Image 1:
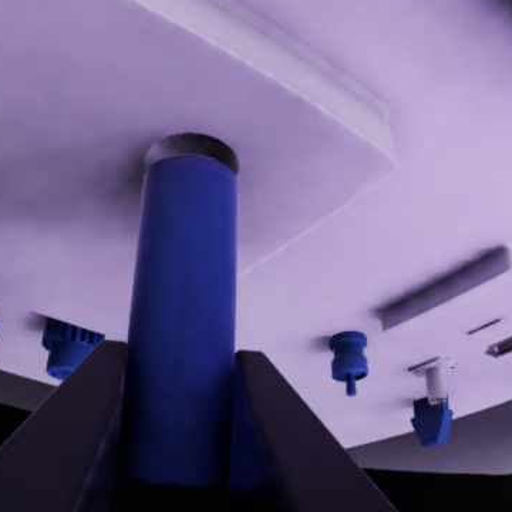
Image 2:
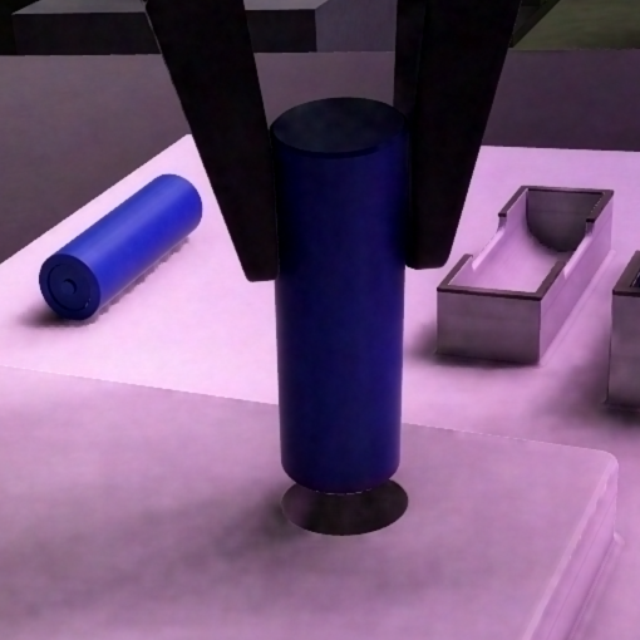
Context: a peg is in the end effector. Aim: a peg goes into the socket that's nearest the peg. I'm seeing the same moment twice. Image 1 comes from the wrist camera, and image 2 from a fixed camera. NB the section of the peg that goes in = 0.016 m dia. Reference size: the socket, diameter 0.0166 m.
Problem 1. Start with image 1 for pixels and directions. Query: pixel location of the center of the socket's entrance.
[191, 167]

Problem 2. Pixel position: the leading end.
[191, 179]

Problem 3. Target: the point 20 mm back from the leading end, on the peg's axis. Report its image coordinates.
[184, 289]

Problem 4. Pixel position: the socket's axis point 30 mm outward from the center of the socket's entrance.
[180, 317]

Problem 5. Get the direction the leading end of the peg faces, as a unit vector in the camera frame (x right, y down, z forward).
[0.08, -0.89, 0.44]

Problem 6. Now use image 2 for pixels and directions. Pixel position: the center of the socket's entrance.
[344, 501]

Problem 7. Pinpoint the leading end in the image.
[340, 460]

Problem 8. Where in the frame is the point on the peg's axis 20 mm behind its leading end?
[338, 336]

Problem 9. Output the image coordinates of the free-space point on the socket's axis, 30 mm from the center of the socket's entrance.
[334, 299]

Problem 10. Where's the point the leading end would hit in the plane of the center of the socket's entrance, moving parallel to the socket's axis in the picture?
[341, 492]

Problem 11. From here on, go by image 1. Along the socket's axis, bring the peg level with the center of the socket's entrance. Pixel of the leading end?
[192, 158]

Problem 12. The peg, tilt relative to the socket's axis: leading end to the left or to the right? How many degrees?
1° left

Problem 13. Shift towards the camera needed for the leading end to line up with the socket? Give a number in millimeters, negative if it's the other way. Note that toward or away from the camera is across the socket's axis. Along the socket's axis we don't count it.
-2.4

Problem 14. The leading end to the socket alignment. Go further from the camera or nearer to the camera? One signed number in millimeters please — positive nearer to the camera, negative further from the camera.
-2.4

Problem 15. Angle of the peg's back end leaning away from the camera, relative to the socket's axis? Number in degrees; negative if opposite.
+8

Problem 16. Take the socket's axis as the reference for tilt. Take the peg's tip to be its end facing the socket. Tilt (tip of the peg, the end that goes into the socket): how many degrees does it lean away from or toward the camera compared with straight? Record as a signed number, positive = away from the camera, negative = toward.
-8°
